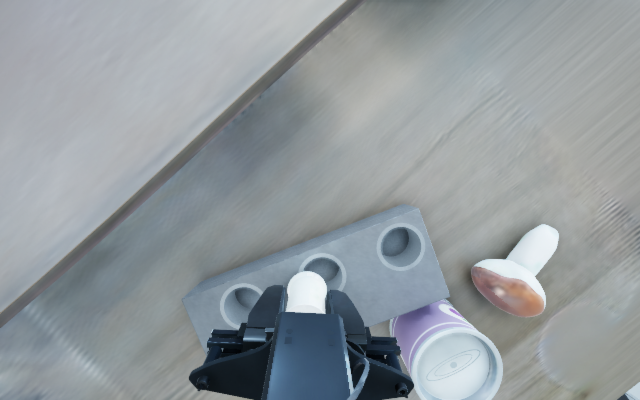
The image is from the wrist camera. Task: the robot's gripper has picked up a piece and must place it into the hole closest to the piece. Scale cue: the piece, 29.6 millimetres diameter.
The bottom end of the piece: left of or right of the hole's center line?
Left

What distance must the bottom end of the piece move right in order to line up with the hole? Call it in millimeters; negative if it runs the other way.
11

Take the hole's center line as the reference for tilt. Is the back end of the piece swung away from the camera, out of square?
Yes

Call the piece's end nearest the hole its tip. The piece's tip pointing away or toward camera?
toward

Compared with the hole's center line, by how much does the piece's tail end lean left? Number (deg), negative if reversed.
0

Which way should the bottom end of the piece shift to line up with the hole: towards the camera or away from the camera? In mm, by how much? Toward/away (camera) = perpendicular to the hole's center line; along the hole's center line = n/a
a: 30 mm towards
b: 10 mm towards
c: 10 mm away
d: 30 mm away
b

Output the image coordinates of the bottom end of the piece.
(307, 289)

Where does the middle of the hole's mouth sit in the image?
(322, 277)

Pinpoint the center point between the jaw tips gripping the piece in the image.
(305, 300)

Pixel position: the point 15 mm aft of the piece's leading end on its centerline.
(306, 299)

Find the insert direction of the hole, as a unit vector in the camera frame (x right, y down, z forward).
[-0.01, -0.08, 1.00]

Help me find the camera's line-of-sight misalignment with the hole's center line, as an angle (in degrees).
20

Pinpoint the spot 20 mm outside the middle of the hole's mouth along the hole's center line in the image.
(322, 287)

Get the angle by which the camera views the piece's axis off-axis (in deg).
26

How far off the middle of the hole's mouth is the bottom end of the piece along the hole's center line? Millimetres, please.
1 mm

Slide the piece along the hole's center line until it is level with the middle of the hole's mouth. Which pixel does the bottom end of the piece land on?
(307, 288)
